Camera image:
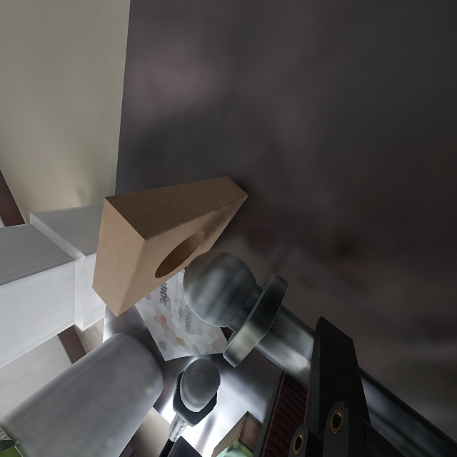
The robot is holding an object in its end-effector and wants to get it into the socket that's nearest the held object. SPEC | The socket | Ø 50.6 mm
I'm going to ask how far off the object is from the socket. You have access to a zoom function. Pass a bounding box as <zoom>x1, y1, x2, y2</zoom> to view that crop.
<zoom>60, 180, 310, 430</zoom>
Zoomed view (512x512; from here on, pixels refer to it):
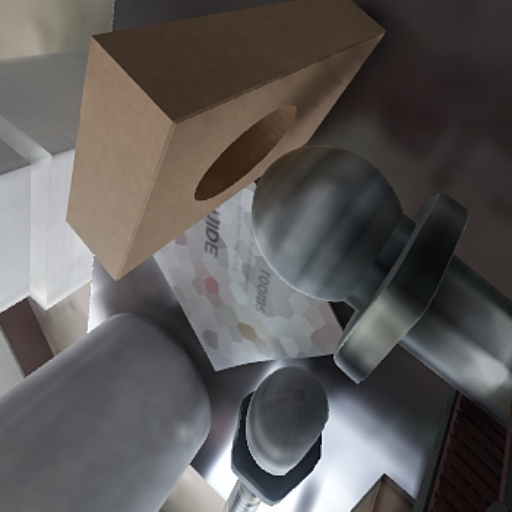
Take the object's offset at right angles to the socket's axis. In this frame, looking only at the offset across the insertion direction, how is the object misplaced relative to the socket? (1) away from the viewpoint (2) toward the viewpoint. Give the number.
1
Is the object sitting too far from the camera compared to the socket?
Yes
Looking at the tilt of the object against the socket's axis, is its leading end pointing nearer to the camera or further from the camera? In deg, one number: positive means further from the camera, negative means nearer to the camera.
7
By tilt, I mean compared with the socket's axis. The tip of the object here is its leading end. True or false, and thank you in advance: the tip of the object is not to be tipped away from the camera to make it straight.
True
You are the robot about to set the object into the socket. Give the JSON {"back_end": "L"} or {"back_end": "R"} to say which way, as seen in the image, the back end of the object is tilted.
{"back_end": "R"}
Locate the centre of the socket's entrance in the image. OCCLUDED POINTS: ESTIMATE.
(249, 152)
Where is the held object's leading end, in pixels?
(269, 171)
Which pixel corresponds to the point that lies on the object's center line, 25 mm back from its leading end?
(316, 208)
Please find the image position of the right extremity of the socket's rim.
(296, 108)
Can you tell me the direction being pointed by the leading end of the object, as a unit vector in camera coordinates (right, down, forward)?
[-0.80, -0.55, 0.25]
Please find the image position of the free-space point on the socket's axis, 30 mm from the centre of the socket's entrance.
(303, 207)
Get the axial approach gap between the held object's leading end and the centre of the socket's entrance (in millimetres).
9.1
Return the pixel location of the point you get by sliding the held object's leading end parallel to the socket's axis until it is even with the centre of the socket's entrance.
(254, 155)
